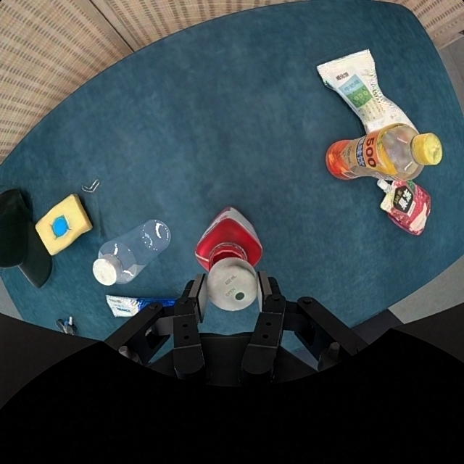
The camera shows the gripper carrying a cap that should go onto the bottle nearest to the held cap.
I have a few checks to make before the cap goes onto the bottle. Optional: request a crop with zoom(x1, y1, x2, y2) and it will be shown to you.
zoom(190, 230, 290, 330)
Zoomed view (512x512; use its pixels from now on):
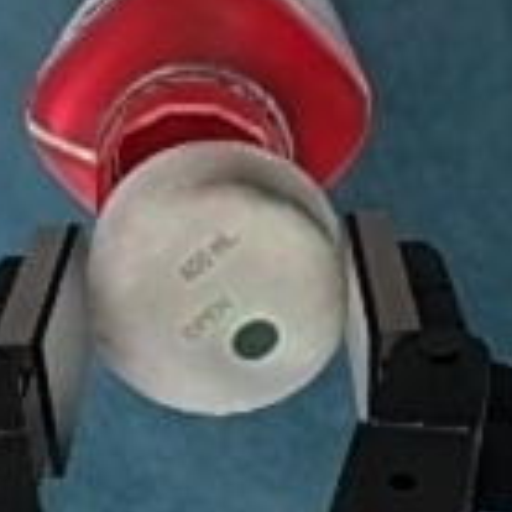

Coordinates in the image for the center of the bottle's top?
[191, 196]

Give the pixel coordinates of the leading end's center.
[218, 256]

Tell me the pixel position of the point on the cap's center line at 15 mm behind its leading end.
[215, 298]

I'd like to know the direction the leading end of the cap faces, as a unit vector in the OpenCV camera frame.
[0.03, -0.23, 0.97]

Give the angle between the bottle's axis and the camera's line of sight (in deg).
22°

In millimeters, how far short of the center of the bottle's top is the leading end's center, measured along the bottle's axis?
17.8 mm

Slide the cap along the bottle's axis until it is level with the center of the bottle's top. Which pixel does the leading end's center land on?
[218, 213]

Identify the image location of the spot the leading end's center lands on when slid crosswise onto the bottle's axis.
[188, 237]

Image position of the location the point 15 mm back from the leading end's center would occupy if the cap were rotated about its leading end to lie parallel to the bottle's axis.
[217, 298]

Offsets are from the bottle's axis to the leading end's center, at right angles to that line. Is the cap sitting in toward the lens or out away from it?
out

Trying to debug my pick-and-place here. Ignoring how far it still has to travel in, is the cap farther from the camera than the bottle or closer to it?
Farther

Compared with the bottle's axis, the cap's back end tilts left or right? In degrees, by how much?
left, 1°
